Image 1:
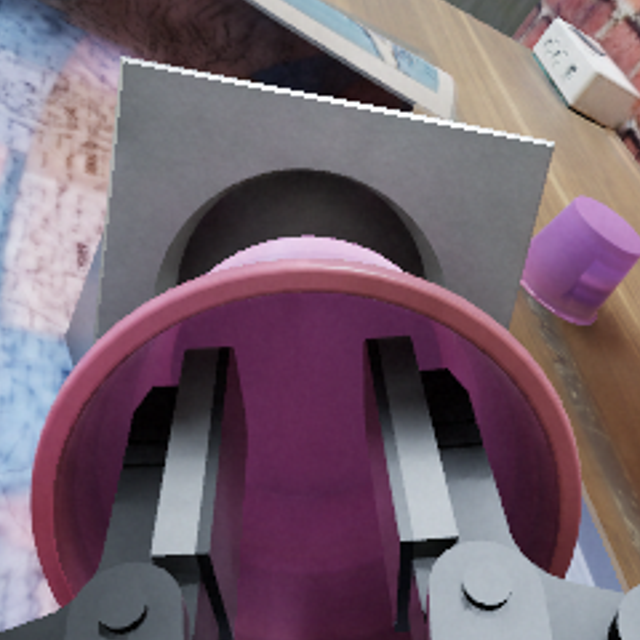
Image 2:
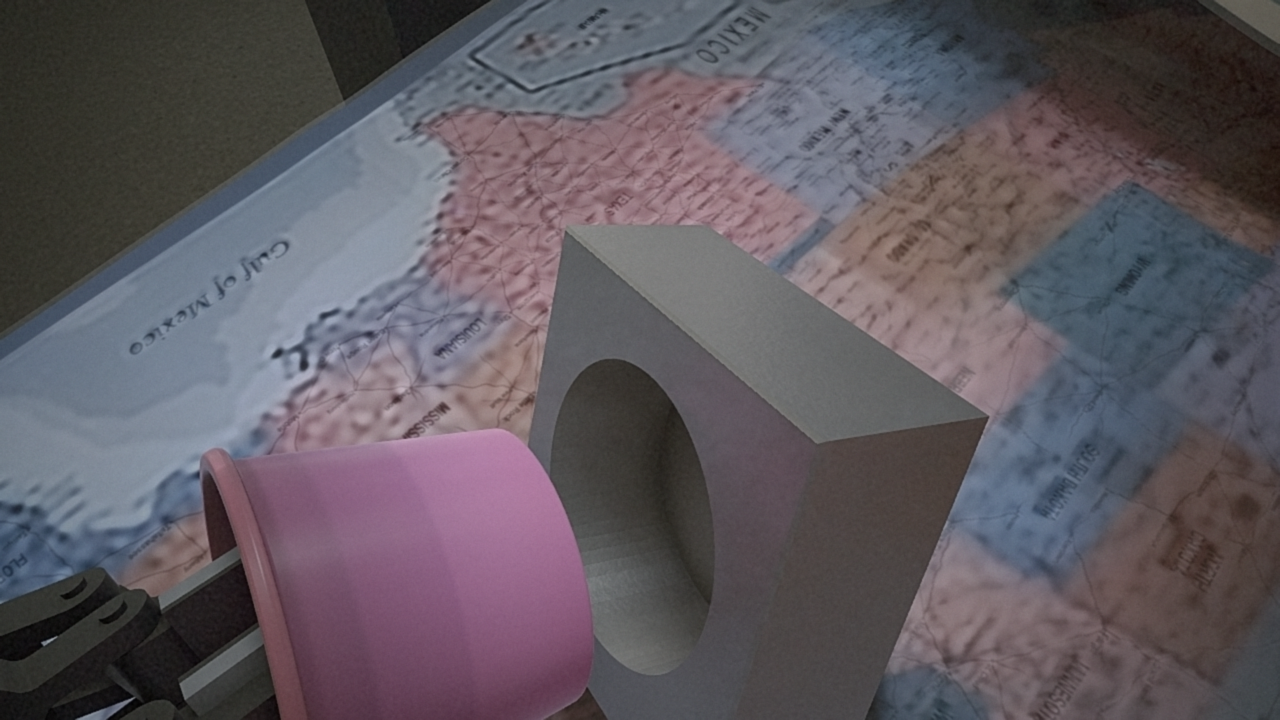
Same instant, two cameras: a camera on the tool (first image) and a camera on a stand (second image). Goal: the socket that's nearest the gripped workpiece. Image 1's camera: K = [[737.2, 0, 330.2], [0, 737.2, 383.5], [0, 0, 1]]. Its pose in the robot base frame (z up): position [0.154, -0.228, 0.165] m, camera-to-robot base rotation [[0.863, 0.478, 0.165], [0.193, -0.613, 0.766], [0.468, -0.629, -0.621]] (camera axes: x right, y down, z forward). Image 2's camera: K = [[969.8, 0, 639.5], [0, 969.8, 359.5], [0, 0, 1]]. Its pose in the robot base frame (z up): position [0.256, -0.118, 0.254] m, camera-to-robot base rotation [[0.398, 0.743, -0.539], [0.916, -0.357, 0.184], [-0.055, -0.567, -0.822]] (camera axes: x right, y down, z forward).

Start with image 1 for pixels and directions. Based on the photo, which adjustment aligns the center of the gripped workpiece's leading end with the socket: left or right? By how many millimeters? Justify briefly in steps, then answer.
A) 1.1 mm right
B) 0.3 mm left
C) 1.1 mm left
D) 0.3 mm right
Leading end at (307, 377), socket at (301, 323)
Gap along the axis ≈ 21.8 mm
Pushed straight in, it lands at (307, 351)
Its miss has a component of 5.1 px right
Scale that way ≈ 4.48 px/mm
Offset = 5.1 / 4.48 = 1.1 mm
Answer: C

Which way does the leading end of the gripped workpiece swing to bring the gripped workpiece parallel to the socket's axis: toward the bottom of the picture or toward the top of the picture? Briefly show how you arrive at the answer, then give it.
Leading end at (307, 377)
50 mm back along its center line: (309, 521)
If it were straight, that would be at (308, 479)
The difference has a component of 43.3 px toward the bottom of the picture
At about 6.94 px/mm, that's 43.3 / 6.94 = 6.2 mm
Its back end leans asin(6.2 / 50) = 7° that way, so its leading end points toward the top of the picture
Answer: down

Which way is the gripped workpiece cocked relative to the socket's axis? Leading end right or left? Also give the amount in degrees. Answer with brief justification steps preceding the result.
Leading end at (307, 377)
50 mm back along its center line: (309, 521)
If it were straight, that would be at (308, 479)
The difference has a component of 1.0 px right
At about 7.56 px/mm, that's 1.0 / 7.56 = 0.1 mm
Its back end leans asin(0.1 / 50) = 0° that way
Answer: 0°

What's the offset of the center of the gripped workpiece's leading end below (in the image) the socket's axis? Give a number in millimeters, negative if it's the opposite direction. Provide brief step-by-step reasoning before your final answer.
Leading end at (307, 377), socket at (301, 323)
Gap along the axis ≈ 21.8 mm
Pushed straight in, it lands at (307, 351)
Its miss has a component of 28.8 px toward the bottom of the picture
Scale that way ≈ 4.38 px/mm
Offset = 28.8 / 4.38 = 6.6 mm
Answer: 6.6

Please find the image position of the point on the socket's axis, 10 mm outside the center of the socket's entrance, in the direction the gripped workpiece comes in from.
(301, 332)

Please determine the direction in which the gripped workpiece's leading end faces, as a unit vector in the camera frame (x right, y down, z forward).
[-0.03, -0.39, 0.92]

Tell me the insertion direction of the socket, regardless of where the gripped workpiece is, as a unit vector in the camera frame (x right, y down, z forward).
[-0.03, -0.27, 0.96]

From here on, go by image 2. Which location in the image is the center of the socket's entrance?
(621, 514)

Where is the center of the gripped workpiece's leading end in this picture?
(527, 564)

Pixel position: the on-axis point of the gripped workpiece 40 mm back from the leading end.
(324, 629)

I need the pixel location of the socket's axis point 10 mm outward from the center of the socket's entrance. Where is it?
(579, 522)

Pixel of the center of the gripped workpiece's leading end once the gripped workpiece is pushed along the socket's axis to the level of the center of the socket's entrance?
(620, 545)

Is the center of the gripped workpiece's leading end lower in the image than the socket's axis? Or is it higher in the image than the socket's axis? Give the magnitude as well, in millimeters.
lower, 6.2 mm

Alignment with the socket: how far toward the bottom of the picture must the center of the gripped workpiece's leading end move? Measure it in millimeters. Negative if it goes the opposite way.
-6.2

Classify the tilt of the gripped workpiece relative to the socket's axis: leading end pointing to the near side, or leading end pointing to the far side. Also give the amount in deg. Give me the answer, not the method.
near side, 4°

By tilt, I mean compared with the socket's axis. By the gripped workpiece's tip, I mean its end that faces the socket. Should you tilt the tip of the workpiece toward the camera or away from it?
away
